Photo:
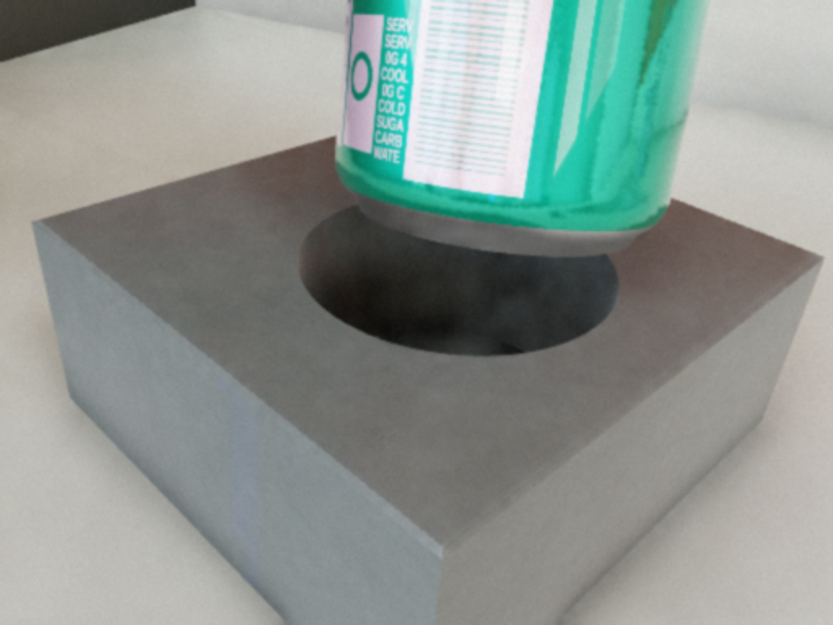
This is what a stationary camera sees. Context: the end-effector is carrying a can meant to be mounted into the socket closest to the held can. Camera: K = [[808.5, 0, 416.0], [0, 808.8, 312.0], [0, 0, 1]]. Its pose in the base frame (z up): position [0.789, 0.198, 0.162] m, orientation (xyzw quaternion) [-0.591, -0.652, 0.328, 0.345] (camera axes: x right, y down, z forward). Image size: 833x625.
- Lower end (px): (493, 223)
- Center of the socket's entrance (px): (458, 261)
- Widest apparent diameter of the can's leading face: 278 px
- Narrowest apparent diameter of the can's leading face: 52 px
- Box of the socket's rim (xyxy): [298, 193, 618, 355]
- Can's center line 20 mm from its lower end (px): (510, 107)
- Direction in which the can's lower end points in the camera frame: [-0.11, 0.95, 0.30]

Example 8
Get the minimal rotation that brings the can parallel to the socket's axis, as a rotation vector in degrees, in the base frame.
[2, 16, 0]

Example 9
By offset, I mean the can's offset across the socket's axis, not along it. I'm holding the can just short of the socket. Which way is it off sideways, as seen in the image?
Right.

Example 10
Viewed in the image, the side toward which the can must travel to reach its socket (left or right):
Left

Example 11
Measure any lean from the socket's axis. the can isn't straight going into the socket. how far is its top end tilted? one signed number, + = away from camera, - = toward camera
+16°

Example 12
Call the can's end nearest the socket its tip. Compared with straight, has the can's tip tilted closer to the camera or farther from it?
Closer to the camera.

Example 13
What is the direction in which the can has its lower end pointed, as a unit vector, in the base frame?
[0.27, -0.03, -0.96]

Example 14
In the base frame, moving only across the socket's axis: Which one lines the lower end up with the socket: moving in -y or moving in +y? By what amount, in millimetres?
5.5 mm -y

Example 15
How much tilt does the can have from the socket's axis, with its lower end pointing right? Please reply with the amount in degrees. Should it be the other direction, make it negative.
-1
